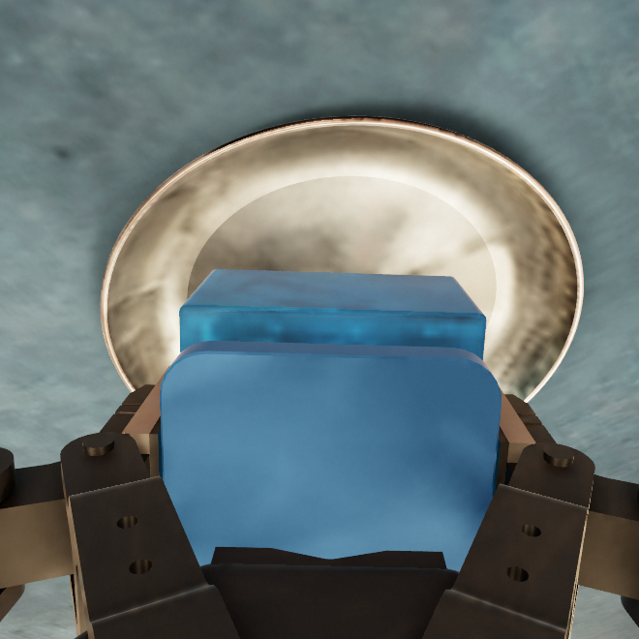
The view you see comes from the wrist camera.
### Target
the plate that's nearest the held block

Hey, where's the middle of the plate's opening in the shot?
(346, 339)

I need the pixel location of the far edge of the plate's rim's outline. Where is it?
(355, 471)

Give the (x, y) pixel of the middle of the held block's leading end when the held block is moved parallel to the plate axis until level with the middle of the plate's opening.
(327, 338)

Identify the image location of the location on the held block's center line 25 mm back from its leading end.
(329, 429)

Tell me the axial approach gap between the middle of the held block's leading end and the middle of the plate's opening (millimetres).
18

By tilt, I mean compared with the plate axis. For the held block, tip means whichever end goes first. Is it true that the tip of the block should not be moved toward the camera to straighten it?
No

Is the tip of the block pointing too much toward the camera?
No

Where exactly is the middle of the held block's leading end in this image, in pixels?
(330, 385)

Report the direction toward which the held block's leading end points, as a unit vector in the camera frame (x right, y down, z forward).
[-0.01, -0.23, 0.97]

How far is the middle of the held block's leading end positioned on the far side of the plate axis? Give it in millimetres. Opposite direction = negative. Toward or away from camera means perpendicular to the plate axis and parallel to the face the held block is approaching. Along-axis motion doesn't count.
-1

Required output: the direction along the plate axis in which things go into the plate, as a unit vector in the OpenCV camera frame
[-0.06, -0.63, 0.78]

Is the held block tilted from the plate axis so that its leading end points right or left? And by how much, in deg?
1° right

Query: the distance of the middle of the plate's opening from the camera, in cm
18.1 cm
